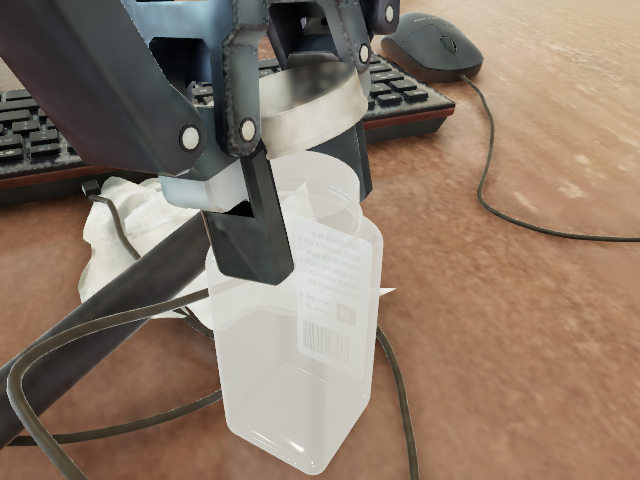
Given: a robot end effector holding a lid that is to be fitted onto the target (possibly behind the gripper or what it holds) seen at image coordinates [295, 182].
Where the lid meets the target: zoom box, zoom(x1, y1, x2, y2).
zoom(170, 30, 440, 300)
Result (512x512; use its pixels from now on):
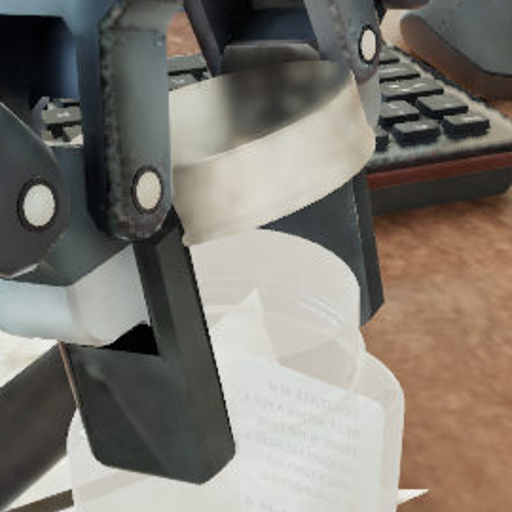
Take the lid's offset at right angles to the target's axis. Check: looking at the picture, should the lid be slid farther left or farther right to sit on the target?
Farther right
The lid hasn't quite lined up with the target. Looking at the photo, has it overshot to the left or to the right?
It has overshot to the left.
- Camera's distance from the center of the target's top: 18.1 cm
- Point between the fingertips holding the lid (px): [249, 389]
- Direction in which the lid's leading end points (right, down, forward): [0.28, 0.85, 0.45]
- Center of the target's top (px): [238, 288]
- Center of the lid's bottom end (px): [223, 186]
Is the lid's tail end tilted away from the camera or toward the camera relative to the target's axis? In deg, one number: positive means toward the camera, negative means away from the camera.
-10.5
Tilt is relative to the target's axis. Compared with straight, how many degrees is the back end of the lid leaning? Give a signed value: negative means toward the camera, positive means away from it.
+10.5°
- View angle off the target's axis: 57.5°
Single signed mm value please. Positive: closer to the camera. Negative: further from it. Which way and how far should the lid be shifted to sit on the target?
3.9
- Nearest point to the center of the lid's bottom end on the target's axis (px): [238, 199]
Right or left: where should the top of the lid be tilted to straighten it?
right
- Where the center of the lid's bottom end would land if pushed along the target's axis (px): [224, 274]
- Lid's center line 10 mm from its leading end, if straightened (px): [222, 120]
